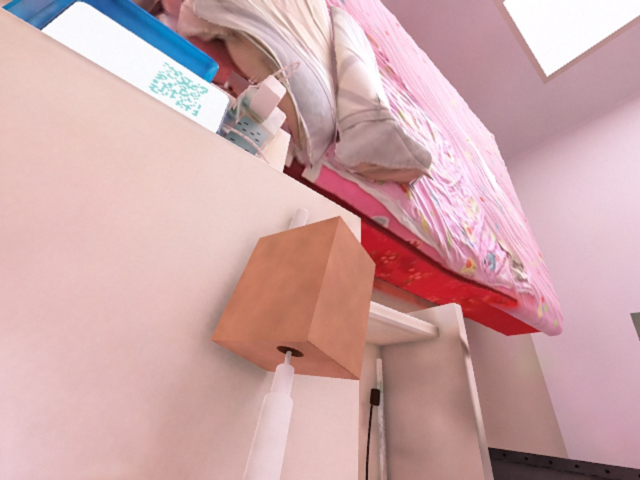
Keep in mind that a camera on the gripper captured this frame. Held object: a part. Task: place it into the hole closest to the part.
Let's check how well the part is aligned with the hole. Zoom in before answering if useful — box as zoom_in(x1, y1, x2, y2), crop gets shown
zoom_in(220, 310, 370, 460)
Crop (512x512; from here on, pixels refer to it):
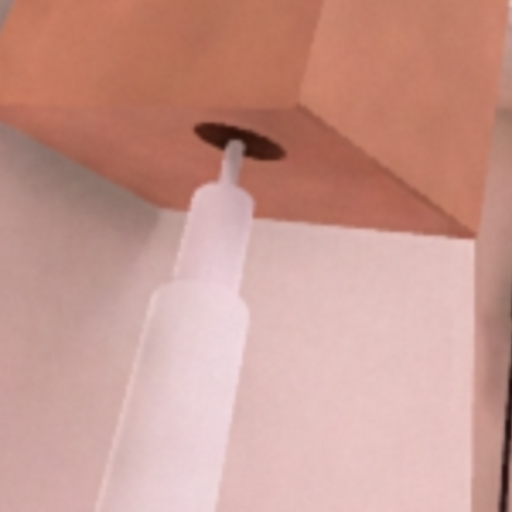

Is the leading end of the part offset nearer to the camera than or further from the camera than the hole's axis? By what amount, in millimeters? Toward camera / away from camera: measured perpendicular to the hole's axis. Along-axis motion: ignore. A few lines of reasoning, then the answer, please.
Leading end at [237, 141], hole at [239, 142]
Gap along the axis ≈ 1.3 mm
Pushed straight in, it lands at [240, 128]
Its miss has a component of 14.0 px nearer to the camera
Scale that way ≈ 2.85 px/mm
Offset = 14.0 / 2.85 = 4.9 mm
Final answer: 4.9 mm nearer

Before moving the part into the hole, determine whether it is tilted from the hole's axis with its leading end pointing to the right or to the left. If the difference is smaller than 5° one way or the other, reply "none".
none

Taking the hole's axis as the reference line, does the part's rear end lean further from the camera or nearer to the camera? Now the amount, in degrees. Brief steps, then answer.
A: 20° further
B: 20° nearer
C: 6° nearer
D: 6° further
If it were straight, the part would be seen about 75° from end-on
It's seen about 55° from end-on
Its rear end leans 75 - 55 = 20° nearer to the camera, so its leading end points further from the camera
Final answer: B

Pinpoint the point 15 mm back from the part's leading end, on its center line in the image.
[202, 298]

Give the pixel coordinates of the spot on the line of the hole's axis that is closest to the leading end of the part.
[236, 154]
